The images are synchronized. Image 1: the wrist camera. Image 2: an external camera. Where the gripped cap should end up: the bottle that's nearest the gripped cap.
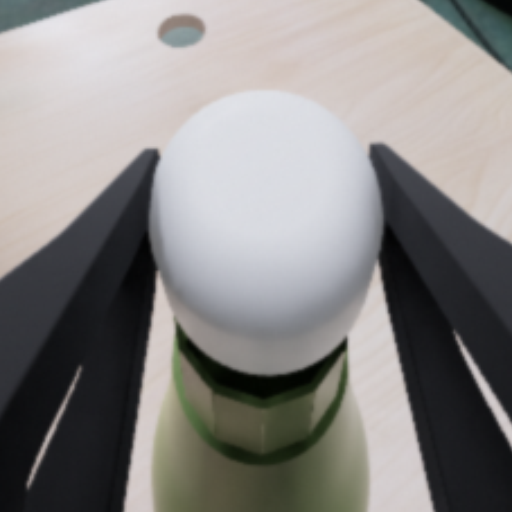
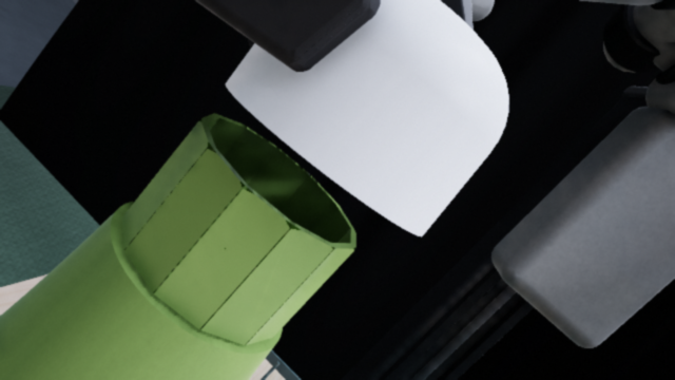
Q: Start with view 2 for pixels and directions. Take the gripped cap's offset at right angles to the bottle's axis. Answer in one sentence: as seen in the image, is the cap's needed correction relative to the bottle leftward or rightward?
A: Its needed correction is leftward.
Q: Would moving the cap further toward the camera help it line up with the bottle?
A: No
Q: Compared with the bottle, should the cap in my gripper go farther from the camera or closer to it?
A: It should go farther from the camera.
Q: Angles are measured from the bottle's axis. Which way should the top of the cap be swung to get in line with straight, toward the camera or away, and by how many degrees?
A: Toward the camera, 4.7°
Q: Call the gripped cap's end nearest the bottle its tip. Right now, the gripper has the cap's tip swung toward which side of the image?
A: Right
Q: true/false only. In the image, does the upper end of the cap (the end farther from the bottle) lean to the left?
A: true
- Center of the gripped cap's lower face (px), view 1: [265, 243]
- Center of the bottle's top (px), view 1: [261, 293]
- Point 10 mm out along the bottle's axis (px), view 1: [261, 268]
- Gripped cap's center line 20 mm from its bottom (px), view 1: [265, 198]
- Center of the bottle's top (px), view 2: [284, 179]
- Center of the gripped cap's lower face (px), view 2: [325, 160]
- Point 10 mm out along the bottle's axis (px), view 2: [318, 140]
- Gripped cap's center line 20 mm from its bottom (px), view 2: [394, 68]
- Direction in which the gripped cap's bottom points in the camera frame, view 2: [-0.60, 0.79, 0.13]
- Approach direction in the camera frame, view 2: [-0.65, 0.73, 0.20]
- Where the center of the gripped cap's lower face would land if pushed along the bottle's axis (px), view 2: [294, 196]
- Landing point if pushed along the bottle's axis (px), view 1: [264, 266]
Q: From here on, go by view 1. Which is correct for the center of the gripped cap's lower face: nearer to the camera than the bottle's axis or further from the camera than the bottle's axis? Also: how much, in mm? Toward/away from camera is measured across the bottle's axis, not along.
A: 5.4 mm further
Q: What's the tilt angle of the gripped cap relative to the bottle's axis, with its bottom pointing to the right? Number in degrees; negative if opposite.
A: 0.4
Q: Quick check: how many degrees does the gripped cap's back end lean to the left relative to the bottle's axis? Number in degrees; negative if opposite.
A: 0.4
